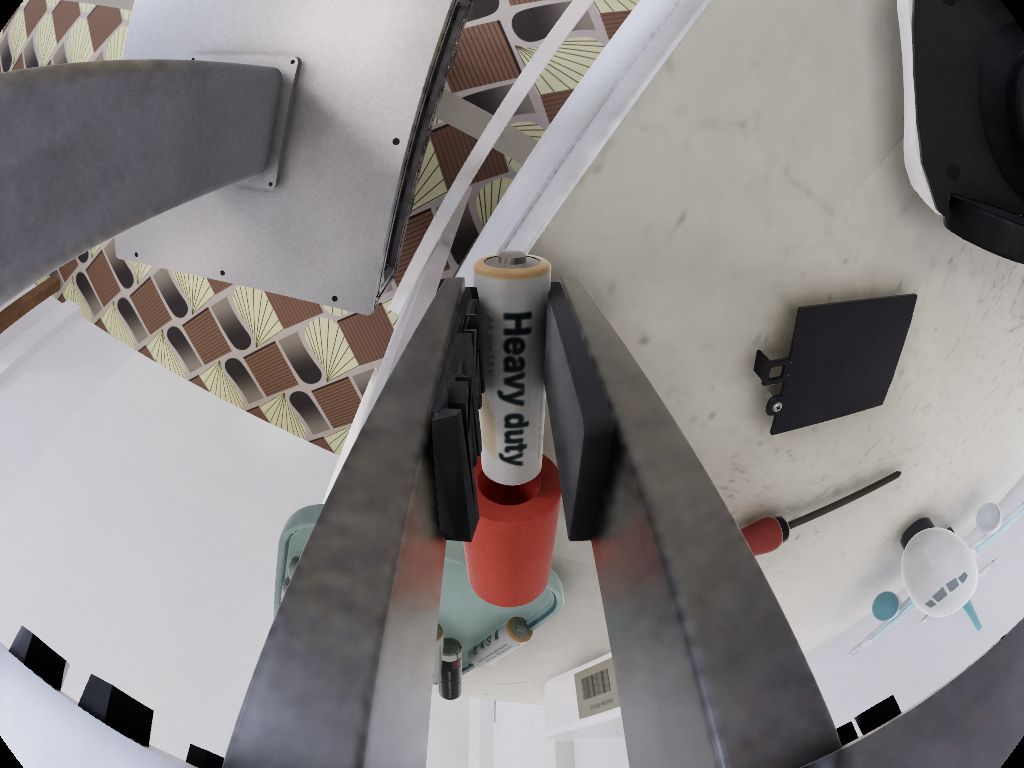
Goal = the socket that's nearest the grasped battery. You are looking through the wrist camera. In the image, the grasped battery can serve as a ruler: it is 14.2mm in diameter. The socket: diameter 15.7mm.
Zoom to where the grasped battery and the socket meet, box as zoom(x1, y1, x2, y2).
zoom(350, 190, 700, 540)
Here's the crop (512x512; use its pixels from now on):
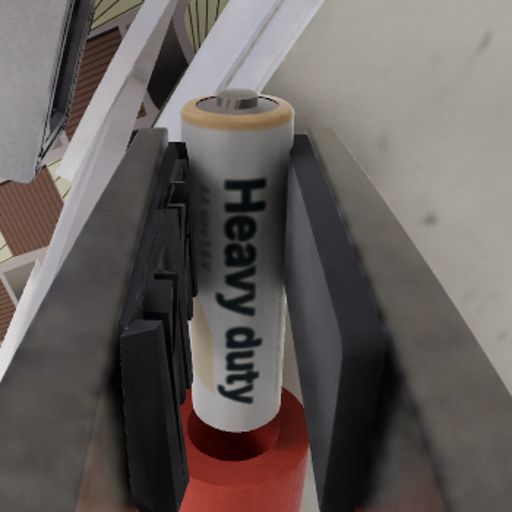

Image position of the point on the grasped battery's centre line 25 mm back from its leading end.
(236, 271)

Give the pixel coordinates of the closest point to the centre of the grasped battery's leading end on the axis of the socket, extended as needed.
(233, 404)

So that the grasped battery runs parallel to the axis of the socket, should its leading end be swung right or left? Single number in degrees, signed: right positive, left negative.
0

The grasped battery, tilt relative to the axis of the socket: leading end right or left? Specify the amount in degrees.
0 degrees

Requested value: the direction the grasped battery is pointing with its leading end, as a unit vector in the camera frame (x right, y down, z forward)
[0.00, 0.86, 0.51]

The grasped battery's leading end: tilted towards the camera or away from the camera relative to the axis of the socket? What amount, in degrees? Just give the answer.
4 degrees towards

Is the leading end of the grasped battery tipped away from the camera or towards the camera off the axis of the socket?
Towards

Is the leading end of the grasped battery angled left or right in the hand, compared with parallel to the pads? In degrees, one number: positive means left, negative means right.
0

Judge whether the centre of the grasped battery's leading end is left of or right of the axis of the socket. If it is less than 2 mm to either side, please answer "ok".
ok

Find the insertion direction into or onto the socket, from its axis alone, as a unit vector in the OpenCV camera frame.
[-0.01, 0.82, 0.57]

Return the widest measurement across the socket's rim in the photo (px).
93

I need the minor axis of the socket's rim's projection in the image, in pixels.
68

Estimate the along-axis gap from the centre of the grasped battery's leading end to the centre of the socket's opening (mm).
5.1

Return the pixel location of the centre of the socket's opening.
(233, 425)

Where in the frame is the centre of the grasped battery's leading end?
(236, 405)

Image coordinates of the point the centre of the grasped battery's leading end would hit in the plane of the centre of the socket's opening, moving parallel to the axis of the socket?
(236, 426)

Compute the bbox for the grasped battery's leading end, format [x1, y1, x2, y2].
[193, 377, 280, 435]

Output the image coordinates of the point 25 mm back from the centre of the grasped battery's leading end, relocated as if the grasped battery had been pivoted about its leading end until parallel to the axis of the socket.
(238, 278)

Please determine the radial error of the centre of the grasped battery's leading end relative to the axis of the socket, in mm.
0.6
